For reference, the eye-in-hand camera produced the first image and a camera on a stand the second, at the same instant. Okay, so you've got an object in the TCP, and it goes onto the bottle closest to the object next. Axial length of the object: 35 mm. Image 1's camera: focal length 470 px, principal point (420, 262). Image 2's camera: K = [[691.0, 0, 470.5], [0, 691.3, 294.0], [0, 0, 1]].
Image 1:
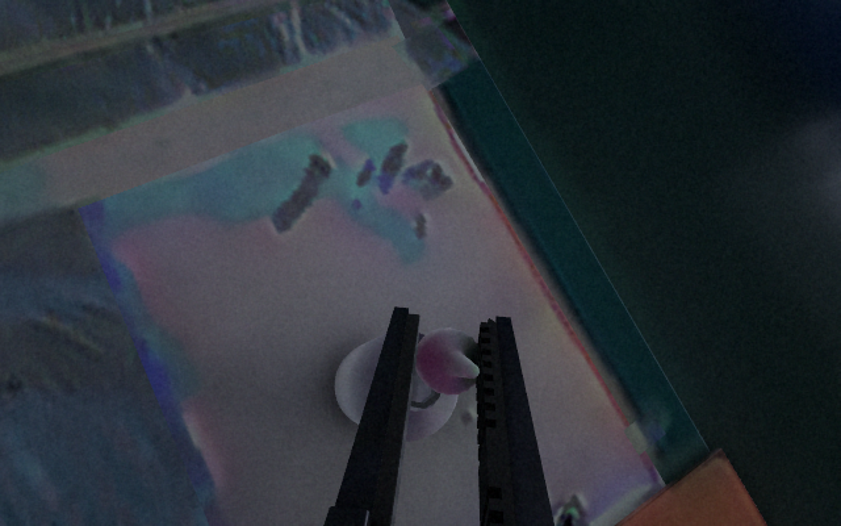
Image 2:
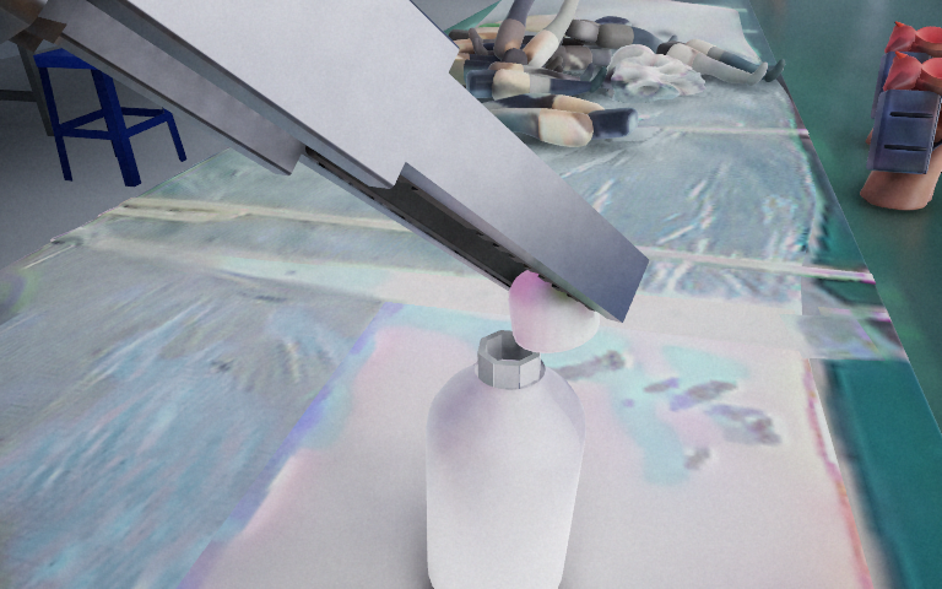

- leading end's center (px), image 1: (444, 358)
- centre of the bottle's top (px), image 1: (419, 384)
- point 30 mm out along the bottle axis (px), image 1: (445, 381)
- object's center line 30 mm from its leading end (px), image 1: (465, 368)
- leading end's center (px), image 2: (556, 331)
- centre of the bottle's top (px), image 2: (509, 347)
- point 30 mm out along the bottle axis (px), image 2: (510, 203)
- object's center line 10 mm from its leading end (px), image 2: (550, 287)
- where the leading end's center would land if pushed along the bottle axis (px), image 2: (555, 344)
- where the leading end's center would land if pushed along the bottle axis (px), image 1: (441, 359)
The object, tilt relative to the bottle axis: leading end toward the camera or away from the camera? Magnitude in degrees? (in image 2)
away, 3°
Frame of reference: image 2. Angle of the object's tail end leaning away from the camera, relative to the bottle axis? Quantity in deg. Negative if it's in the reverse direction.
-3
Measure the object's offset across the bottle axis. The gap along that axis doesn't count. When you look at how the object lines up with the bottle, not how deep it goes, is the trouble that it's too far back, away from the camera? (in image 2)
Yes
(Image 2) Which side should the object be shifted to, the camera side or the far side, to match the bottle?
The camera side, 1.4 mm.
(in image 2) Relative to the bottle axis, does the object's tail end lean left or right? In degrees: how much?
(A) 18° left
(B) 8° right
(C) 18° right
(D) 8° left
D
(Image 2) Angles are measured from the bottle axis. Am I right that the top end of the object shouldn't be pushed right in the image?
No
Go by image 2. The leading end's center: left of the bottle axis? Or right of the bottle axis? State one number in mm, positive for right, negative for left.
8.9
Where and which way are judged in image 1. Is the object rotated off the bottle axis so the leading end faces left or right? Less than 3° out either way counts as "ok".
right
